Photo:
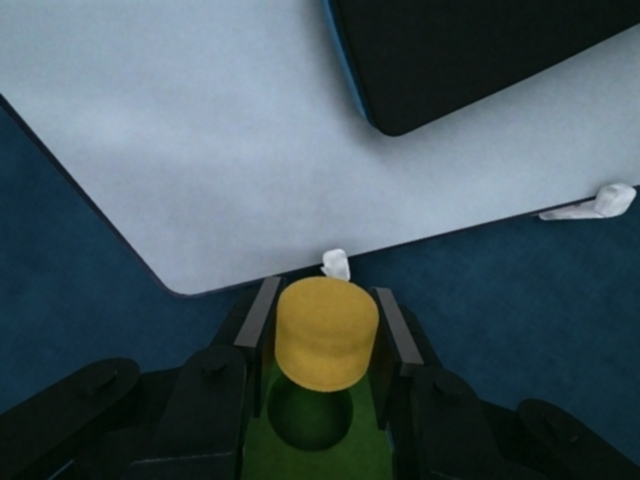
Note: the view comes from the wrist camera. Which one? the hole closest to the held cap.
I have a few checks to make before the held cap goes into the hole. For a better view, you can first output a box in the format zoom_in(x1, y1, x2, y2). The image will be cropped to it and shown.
zoom_in(210, 220, 470, 480)
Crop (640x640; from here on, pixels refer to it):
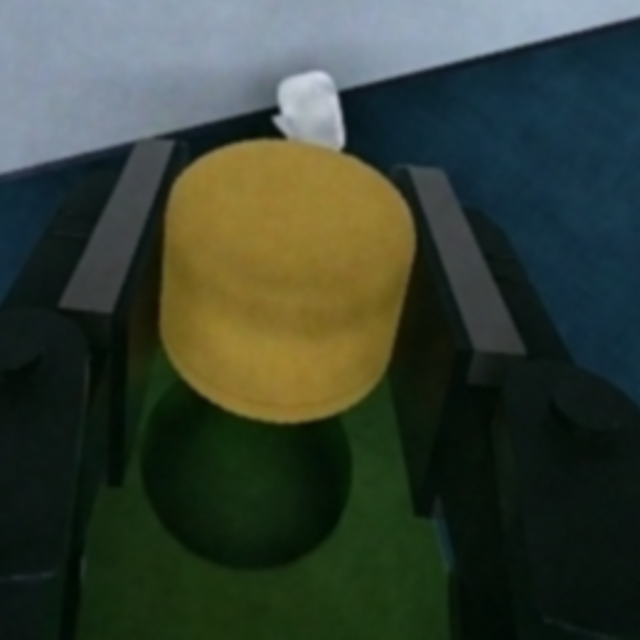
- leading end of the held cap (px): [276, 316]
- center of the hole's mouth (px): [247, 449]
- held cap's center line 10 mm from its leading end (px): [284, 258]
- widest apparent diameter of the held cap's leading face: 236 px
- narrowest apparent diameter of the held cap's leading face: 185 px
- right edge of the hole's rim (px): [352, 473]
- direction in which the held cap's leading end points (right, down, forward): [-0.10, 0.90, 0.43]
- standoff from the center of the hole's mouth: 33 mm
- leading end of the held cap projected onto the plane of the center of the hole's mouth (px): [247, 470]
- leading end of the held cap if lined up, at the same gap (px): [275, 296]
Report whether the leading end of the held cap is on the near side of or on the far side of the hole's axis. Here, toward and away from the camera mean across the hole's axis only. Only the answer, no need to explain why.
near side
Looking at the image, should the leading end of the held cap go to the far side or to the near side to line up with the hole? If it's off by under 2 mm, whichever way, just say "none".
far side
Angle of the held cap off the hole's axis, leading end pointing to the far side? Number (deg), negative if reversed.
0
